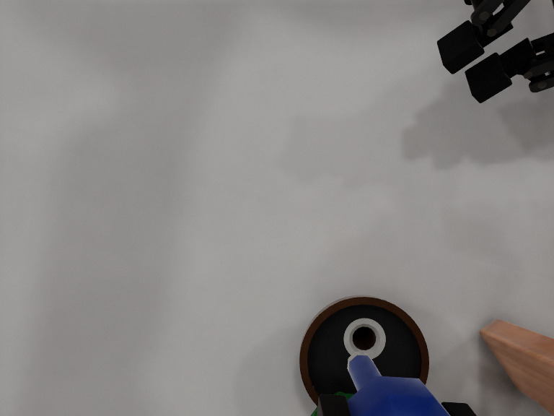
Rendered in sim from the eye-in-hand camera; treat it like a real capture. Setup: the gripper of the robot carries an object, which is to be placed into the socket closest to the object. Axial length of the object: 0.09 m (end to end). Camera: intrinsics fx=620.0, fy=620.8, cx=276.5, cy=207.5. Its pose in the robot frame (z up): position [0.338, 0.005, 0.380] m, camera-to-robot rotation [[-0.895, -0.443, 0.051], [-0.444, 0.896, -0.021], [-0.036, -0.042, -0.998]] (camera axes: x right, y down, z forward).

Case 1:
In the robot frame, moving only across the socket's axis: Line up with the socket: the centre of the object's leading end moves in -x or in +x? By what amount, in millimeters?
-x, 9.9 mm

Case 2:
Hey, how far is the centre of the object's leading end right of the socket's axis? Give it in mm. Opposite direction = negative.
-9.8

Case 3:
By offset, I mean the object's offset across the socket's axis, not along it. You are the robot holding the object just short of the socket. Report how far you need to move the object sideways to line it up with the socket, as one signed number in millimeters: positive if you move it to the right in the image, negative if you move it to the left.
+9.8 mm

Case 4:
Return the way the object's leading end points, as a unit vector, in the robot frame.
[0.10, -0.06, -0.99]
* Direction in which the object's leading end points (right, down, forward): [-0.03, -0.06, 1.00]

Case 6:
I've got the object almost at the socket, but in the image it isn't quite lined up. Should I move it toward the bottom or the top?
bottom

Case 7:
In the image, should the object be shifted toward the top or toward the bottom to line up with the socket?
Toward the bottom

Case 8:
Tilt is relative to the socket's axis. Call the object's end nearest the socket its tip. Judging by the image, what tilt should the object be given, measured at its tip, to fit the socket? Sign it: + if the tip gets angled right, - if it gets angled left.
3.7°

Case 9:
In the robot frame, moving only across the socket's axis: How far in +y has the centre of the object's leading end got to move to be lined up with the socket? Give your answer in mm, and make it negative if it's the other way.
-2.2

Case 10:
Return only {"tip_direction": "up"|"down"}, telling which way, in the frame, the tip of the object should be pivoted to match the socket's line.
{"tip_direction": "down"}
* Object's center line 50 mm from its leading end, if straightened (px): (373, 393)
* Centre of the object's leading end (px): (358, 362)

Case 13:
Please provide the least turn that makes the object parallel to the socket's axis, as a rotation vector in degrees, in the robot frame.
[4, 6, 0]
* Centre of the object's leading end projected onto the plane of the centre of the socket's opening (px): (345, 334)
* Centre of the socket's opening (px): (364, 339)

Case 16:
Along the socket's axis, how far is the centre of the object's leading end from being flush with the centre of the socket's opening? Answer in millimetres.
Unclear when looking along the axis: probably 65 to 100 mm. A side view would help.
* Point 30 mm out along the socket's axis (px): (371, 350)
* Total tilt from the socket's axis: 6.9°
